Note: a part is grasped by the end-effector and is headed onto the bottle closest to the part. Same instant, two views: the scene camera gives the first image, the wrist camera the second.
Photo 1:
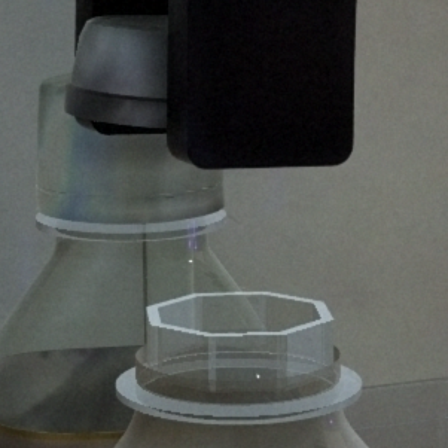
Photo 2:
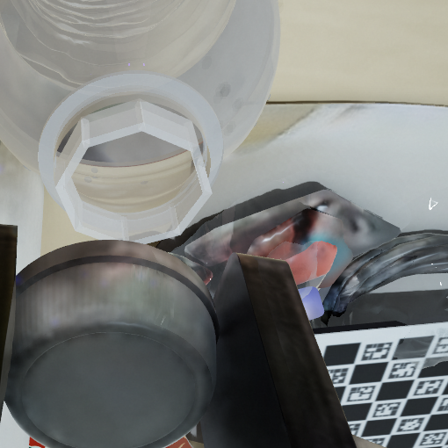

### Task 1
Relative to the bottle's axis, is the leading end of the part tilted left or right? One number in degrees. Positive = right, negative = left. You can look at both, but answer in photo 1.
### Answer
-4
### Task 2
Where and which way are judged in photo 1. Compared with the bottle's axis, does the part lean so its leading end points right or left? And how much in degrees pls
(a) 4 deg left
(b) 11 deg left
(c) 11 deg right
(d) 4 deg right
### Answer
a
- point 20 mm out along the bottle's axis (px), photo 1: (236, 156)
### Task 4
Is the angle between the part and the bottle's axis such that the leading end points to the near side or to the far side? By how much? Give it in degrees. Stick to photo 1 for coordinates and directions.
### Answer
near side, 2 deg
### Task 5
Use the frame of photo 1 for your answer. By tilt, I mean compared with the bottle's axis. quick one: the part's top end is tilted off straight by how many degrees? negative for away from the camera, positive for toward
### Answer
-2°
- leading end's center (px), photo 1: (182, 116)
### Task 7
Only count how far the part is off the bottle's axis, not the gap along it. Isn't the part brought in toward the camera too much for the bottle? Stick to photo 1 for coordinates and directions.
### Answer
No
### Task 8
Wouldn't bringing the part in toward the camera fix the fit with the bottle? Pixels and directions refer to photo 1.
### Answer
Yes
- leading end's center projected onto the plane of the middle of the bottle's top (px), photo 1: (185, 309)
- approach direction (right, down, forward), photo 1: [0.03, 0.97, 0.25]
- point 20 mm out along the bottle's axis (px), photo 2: (143, 279)
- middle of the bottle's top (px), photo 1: (238, 312)
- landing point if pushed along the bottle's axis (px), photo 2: (99, 213)
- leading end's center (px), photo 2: (104, 329)
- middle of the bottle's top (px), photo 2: (133, 190)
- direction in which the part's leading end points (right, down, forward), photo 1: [-0.04, 0.98, 0.22]
